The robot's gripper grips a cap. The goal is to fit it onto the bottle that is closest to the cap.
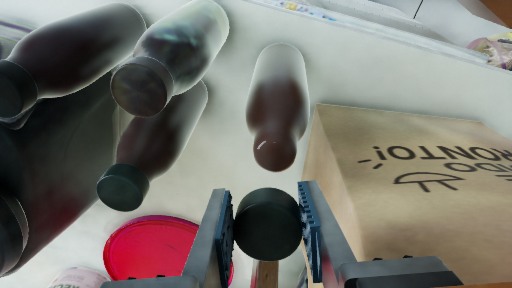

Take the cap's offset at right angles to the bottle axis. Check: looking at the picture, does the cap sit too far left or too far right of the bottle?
Too far left
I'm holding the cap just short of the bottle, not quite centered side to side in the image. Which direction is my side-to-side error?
Leftward.
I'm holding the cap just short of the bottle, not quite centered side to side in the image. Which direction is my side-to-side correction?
Rightward.
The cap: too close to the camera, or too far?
Too far
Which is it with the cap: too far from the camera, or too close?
Too far from the camera, 4 mm.
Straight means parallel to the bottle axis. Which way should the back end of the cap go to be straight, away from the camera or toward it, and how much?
Away from the camera, 11 degrees.
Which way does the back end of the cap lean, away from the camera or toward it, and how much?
Toward the camera, 11 degrees.
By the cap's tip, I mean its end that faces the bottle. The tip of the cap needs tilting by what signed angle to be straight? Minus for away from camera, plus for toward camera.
+11°
